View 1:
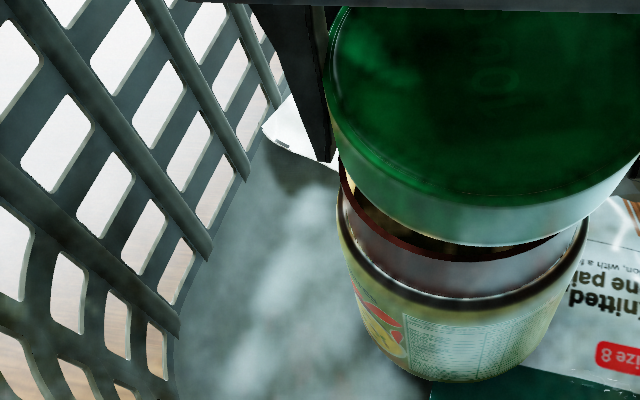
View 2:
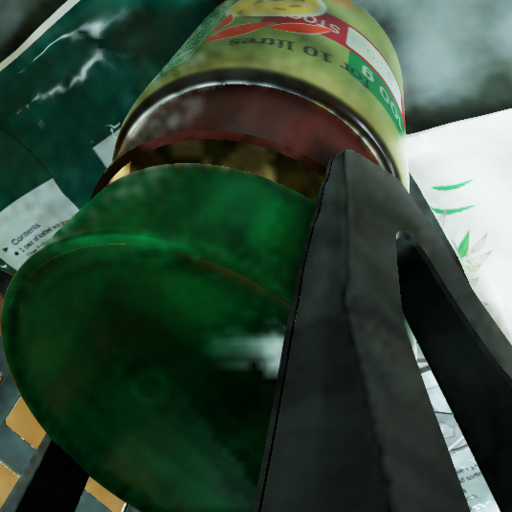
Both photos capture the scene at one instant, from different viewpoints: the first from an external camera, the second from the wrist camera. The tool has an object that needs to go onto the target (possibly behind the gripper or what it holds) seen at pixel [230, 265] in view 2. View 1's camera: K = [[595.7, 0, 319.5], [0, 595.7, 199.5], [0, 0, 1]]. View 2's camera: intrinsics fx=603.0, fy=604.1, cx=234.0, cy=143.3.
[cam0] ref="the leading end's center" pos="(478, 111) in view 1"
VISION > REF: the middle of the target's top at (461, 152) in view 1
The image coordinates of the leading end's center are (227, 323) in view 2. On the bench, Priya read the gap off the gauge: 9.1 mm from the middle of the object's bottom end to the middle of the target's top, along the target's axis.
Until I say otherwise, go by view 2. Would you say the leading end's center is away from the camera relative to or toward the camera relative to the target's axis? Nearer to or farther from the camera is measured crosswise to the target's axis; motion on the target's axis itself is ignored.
away
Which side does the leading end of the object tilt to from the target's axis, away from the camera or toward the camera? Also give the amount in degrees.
1 degree away
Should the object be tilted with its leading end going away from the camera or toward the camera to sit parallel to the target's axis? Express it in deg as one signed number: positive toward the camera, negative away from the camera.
1
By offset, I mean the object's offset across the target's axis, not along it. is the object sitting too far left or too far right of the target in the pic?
too far right
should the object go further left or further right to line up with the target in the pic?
further left
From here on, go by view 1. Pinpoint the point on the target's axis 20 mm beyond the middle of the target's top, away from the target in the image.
(465, 92)
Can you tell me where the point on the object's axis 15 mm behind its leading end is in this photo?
(485, 69)
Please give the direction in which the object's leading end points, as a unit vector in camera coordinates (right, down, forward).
[0.13, 0.44, 0.89]
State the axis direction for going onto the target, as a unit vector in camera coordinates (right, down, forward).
[0.15, 0.56, 0.82]
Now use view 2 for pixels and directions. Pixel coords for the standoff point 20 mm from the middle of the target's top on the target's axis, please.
(202, 349)
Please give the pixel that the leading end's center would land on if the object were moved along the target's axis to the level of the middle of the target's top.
(238, 287)
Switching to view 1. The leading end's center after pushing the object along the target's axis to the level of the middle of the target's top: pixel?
(475, 137)
